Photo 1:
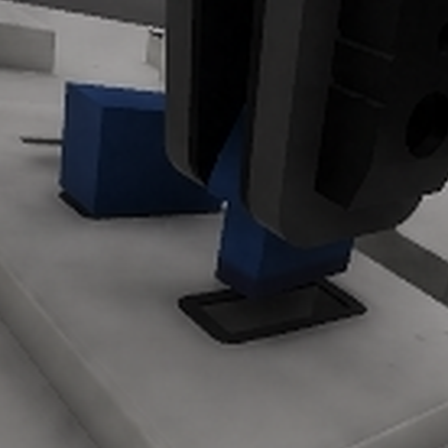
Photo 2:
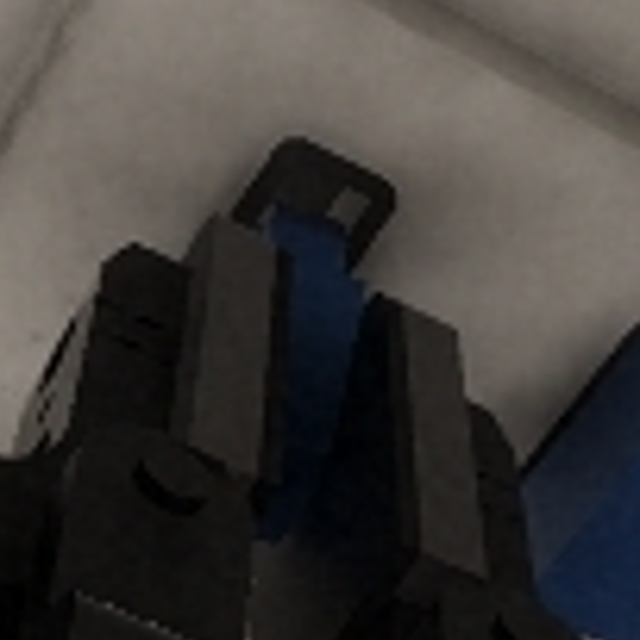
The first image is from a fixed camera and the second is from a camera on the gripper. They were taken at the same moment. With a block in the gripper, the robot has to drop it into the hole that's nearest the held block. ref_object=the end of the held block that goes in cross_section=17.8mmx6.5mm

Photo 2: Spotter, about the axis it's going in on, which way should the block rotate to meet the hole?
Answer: Clockwise
